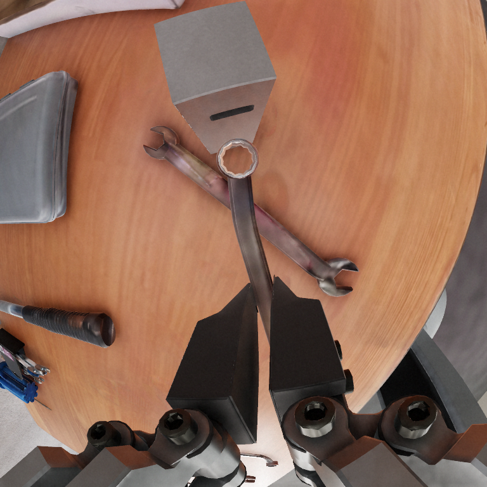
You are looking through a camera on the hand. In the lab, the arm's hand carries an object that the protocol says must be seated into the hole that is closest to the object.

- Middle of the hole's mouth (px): [232, 112]
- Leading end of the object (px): [232, 139]
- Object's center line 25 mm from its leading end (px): [251, 209]
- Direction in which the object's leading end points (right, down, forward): [-0.27, -0.94, -0.23]
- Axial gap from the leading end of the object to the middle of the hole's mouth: 10.9 mm
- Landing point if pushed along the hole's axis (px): [223, 111]
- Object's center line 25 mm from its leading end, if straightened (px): [251, 209]
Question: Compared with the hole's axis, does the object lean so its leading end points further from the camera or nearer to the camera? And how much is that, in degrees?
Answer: Nearer, 0.2°
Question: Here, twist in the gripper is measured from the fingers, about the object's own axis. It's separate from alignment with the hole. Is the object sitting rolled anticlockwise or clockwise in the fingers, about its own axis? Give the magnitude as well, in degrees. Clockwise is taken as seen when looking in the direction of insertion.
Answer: Clockwise, 6.7°
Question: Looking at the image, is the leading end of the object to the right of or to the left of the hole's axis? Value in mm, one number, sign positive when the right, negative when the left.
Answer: -2.7
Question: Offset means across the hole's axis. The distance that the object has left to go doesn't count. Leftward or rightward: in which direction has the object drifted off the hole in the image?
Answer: Leftward
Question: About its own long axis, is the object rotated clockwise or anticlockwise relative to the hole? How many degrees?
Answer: Anticlockwise, 0.2°
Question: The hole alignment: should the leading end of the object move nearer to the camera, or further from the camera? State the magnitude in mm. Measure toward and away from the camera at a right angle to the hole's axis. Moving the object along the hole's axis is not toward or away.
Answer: Further, 4.5 mm
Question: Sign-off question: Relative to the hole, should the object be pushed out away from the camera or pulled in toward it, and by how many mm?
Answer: Out away from the camera, 4.5 mm
